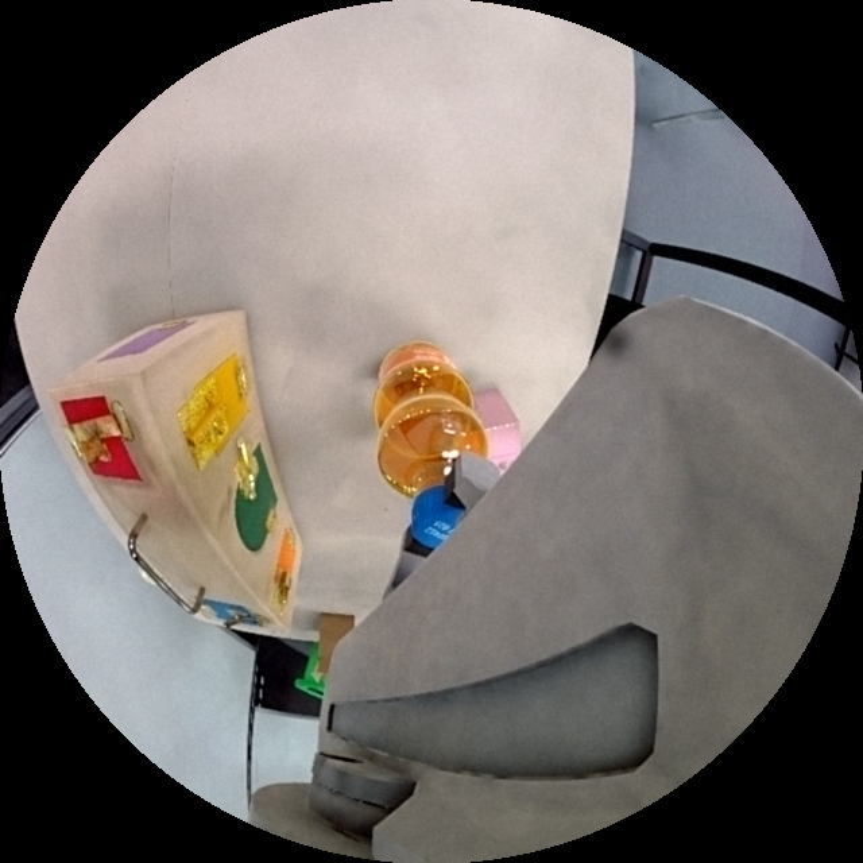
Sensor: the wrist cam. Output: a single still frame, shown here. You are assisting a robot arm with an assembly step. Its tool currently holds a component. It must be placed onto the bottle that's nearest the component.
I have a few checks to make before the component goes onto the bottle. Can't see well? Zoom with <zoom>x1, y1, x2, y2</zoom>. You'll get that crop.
<zoom>380, 460, 520, 600</zoom>
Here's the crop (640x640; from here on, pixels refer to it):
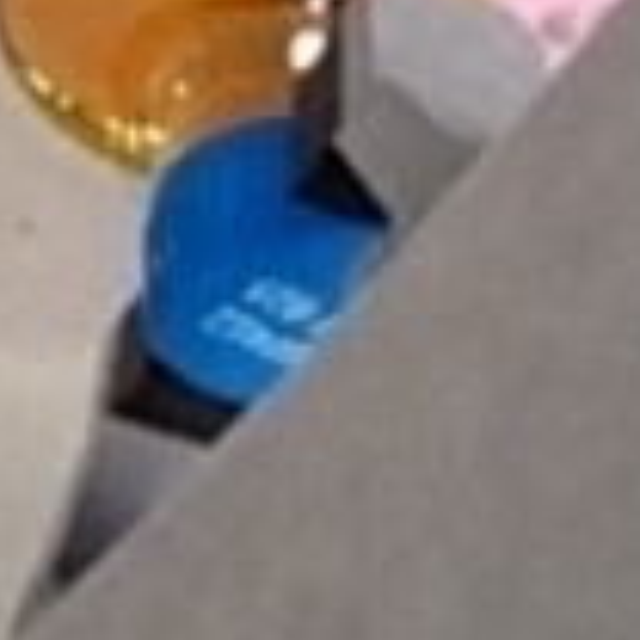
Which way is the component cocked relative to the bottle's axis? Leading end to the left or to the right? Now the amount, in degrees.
6 degrees right
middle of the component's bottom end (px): x=293, y=211
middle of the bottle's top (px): x=283, y=177
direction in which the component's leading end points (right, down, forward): [-0.01, -0.57, 0.82]
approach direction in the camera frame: [-0.12, -0.56, 0.82]
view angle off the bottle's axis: 48 degrees
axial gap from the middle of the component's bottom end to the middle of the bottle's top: 4 mm
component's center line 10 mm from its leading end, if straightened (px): x=310, y=293
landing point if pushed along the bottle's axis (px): x=286, y=178
